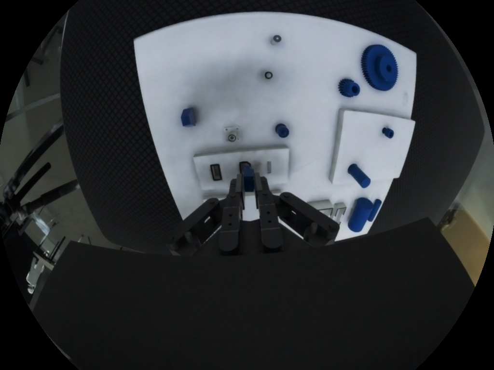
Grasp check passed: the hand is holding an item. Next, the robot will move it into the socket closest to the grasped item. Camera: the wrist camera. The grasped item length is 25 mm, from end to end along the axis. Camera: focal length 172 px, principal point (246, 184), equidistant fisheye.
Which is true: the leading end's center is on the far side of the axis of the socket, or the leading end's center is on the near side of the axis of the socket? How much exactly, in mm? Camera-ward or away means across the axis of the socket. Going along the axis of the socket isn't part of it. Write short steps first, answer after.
Leading end at (248, 172), socket at (245, 169)
Gap along the axis ≈ 6.1 mm
Pushed straight in, it lands at (248, 169)
Its miss has a component of 0.3 px to the far side
Scale that way ≈ 0.7 px/mm
Offset = 0.3 / 0.7 = 0.4 mm
So: Far side, 0.4 mm

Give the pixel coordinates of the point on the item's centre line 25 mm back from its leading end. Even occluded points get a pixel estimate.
(249, 184)

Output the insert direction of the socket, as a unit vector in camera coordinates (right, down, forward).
[-0.04, -0.57, 0.82]

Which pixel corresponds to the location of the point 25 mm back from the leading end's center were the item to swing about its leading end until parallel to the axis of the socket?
(249, 184)

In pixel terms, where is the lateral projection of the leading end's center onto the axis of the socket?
(245, 172)
